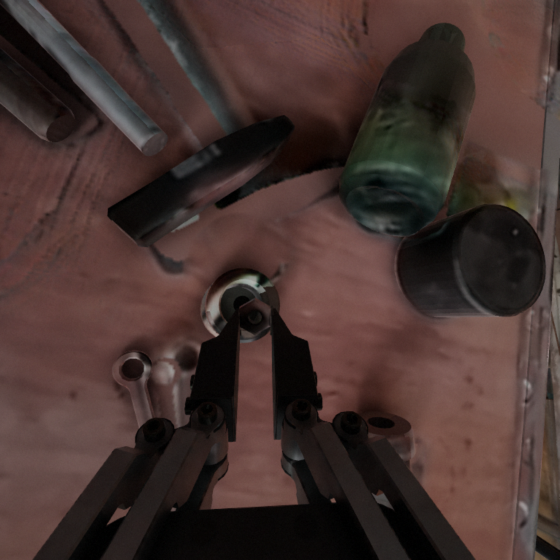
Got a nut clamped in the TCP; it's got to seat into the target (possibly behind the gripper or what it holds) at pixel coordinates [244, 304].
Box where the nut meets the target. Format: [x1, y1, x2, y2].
[210, 260, 320, 370]
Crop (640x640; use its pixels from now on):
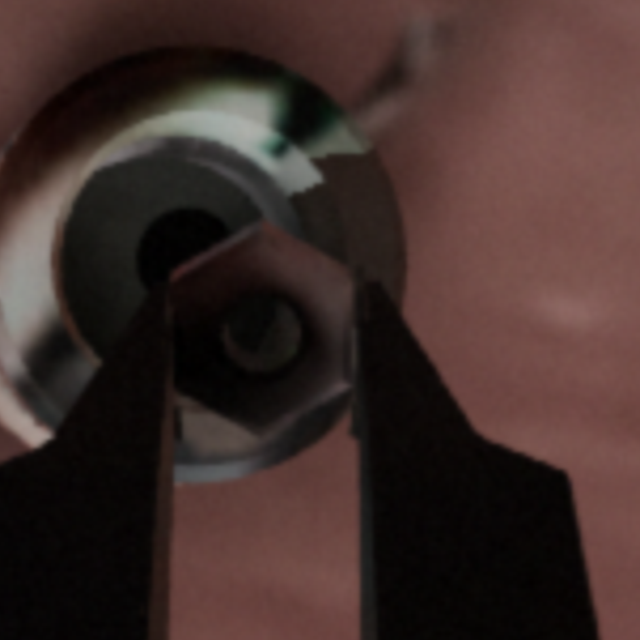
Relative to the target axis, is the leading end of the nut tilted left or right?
right
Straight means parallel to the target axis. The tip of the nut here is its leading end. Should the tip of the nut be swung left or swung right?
It should be swung left.
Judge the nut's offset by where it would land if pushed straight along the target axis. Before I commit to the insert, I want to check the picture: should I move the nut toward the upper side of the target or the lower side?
Move it toward the upper side in the picture.
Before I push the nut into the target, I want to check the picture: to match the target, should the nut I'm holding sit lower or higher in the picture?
higher
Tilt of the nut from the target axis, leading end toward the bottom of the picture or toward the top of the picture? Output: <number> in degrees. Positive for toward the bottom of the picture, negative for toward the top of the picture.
-9
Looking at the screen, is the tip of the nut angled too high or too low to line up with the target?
Too high
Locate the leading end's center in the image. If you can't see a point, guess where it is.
(262, 316)
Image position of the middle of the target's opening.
(202, 260)
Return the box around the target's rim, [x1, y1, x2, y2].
[55, 114, 344, 408]
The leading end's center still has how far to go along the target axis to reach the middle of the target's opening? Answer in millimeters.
Hard to tell when looking along the axis: roughly 0 to 14 mm. A side view would help.
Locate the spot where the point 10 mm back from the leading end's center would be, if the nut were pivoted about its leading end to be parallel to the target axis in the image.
(289, 314)
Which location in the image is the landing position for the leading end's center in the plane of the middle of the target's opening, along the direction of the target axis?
(234, 319)
